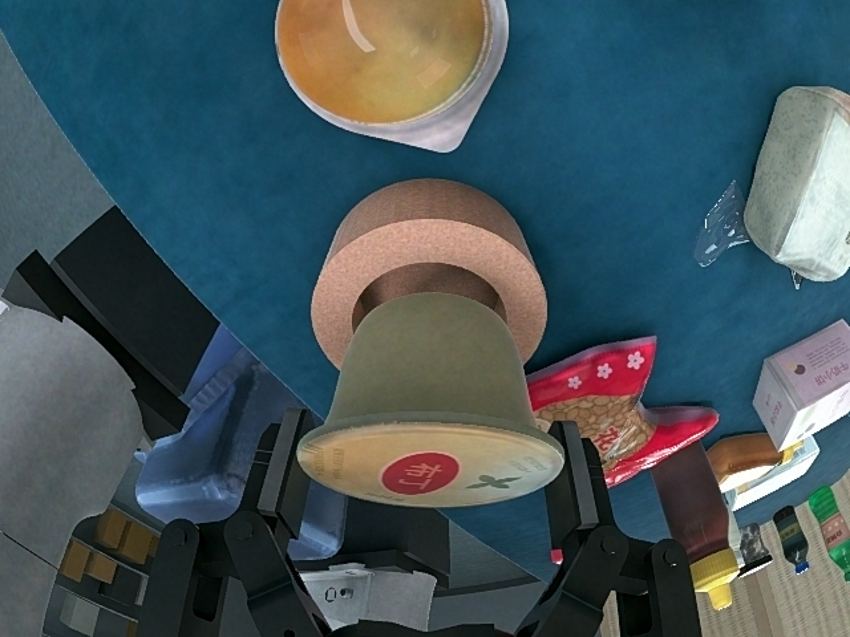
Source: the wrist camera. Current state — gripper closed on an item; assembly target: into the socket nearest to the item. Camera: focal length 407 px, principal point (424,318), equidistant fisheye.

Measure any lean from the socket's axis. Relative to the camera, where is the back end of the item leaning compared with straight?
Away from the camera
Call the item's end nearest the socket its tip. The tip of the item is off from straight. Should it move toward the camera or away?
away
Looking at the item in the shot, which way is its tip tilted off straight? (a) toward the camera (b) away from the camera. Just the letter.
a
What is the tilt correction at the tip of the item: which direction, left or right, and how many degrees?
Left, 2°
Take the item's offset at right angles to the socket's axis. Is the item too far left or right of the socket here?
right
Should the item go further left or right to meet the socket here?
left
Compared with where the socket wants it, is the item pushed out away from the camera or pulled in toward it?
Pulled in
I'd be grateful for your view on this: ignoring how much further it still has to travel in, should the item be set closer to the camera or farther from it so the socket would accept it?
farther
